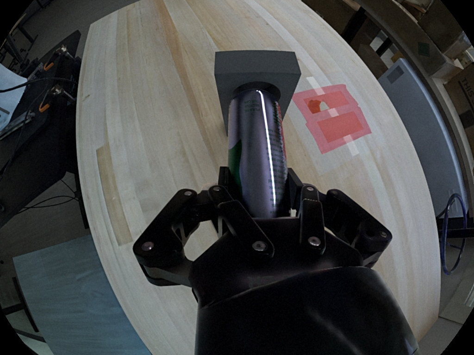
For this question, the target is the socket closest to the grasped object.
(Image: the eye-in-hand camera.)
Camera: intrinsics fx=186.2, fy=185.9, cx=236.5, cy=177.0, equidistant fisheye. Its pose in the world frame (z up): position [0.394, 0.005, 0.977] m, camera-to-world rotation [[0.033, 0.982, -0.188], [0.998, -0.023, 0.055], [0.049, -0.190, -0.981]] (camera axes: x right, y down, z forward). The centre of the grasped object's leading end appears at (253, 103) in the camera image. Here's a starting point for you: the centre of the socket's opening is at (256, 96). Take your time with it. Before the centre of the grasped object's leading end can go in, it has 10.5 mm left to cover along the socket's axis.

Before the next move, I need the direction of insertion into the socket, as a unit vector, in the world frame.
[-1.00, 0.00, 0.00]
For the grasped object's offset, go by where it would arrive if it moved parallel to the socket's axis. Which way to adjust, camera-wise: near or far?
Far.
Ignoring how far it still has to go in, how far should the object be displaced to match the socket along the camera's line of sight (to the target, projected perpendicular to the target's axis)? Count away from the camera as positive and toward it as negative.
+4 mm
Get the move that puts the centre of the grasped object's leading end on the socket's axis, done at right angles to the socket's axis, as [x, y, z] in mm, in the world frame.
[0.0, 3.8, -3.1]
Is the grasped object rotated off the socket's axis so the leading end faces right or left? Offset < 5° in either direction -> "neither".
neither
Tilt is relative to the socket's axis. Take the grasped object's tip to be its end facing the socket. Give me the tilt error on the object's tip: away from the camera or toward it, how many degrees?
Away from the camera, 9°
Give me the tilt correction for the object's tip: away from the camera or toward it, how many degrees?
Toward the camera, 9°
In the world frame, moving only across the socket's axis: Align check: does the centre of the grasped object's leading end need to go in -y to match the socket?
no
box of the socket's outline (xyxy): [231, 81, 280, 109]
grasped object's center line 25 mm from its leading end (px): (255, 121)
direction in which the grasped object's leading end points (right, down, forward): [0.00, -0.94, 0.33]
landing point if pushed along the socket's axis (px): (253, 95)
